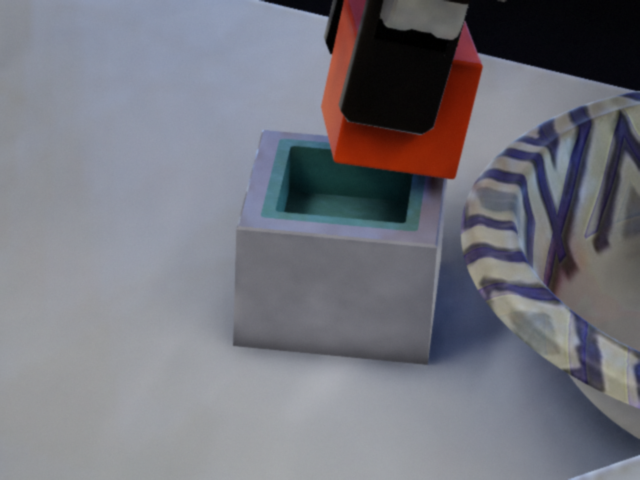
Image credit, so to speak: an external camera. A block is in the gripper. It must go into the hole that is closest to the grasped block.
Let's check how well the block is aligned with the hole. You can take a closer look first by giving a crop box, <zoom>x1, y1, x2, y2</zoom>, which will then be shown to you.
<zoom>200, 0, 590, 390</zoom>
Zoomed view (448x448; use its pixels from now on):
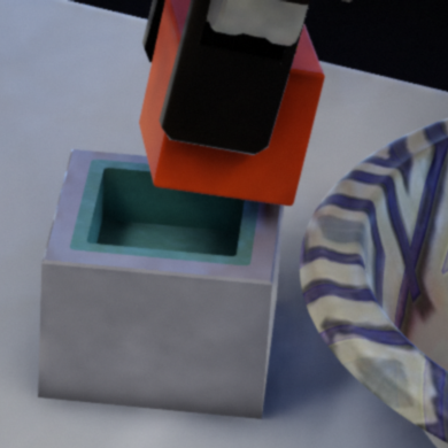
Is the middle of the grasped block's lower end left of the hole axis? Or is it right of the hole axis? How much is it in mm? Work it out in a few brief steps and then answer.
Bottom at [214, 165], hole at [168, 210]
Gap along the axis ≈ 6.3 mm
Pushed straight in, it lands at [212, 191]
Its miss has a component of 42.7 px right
Scale that way ≈ 4.85 px/mm
Offset = 42.7 / 4.85 = 8.8 mm
Answer: Right, 8.8 mm
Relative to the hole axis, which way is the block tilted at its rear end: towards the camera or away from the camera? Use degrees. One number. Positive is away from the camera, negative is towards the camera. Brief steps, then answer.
Bottom at [214, 165]
10 mm back along its center line: [224, 122]
If it were straight, that would be at [216, 123]
The difference has a component of 2.1 px away from the camera
At about 2.37 px/mm, that's 2.1 / 2.37 = 0.9 mm
Its rear end leans asin(0.9 / 10) = 5° that way, so its bottom points towards the camera
Answer: 5
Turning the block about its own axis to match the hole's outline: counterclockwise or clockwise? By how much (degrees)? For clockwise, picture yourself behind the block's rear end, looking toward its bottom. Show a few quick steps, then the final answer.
Across its bottom, its midline runs from [145, 155] to [282, 175]
Matched to the hole, that would run from [145, 149] to [283, 181]
So it's rolled about 12° counterclockwise
Answer: Clockwise, 12°
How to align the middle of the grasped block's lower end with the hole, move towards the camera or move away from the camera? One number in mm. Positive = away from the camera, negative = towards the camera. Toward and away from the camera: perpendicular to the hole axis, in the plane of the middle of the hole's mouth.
-8.9
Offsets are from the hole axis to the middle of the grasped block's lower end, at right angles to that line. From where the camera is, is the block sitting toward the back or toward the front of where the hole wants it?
back
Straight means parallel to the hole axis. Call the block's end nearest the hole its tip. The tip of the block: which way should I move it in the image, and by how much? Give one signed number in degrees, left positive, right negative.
-9°
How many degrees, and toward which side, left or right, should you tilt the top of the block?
9 degrees, left
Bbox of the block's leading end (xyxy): [137, 124, 293, 208]
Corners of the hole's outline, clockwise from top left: [104, 167], [247, 180], [236, 256], [86, 242]
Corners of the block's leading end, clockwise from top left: [137, 124], [272, 143], [293, 208], [152, 188]
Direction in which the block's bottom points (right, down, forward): [-0.20, 0.87, 0.45]
